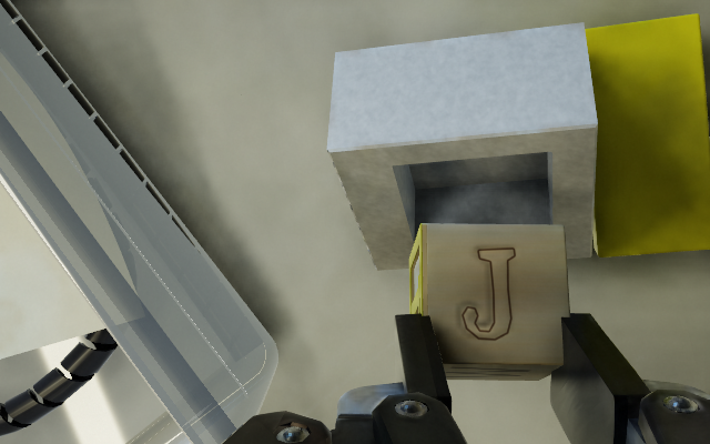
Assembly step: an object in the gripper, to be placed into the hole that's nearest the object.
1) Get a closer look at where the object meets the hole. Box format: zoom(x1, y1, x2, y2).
zoom(180, 24, 600, 444)
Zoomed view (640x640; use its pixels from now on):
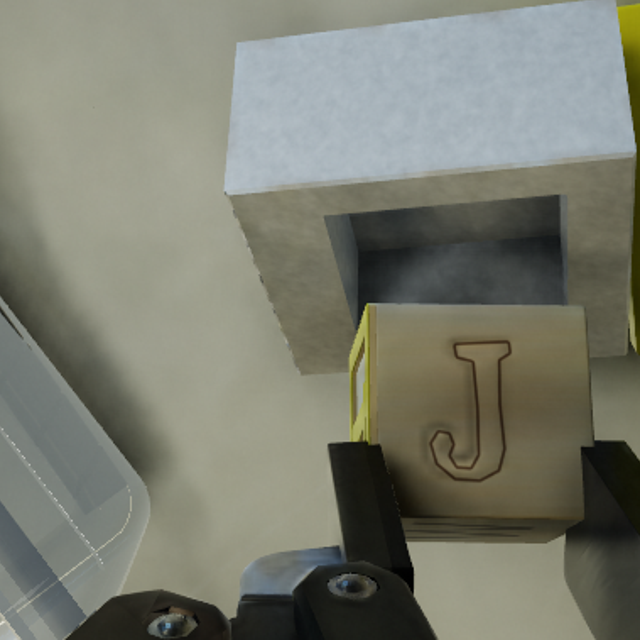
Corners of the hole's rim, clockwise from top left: (319, 215), (567, 193), (570, 321), (357, 335)
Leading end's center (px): (458, 332)
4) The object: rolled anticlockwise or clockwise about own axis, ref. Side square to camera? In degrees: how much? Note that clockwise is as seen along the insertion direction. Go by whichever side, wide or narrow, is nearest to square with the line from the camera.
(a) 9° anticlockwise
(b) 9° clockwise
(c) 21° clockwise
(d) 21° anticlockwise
b
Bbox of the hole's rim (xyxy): [319, 193, 570, 335]
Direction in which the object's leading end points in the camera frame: [0.01, -0.95, 0.30]
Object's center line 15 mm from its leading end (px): (462, 432)
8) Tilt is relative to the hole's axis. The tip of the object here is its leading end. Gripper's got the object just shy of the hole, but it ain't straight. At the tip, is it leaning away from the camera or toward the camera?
Toward
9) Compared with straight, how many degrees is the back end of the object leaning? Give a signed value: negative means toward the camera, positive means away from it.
+15°
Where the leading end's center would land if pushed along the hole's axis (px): (456, 260)
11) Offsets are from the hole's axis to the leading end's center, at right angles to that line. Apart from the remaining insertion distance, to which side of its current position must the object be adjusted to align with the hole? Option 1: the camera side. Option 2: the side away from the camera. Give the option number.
2
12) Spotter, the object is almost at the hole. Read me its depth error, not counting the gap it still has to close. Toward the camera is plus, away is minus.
+3.1 mm
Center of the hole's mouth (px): (452, 271)
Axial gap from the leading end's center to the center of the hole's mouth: 12.9 mm
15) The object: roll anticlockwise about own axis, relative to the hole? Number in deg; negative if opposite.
-13
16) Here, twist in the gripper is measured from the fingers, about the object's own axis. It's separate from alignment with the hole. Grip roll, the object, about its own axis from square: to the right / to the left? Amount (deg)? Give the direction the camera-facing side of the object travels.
1° left
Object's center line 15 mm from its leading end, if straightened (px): (462, 423)
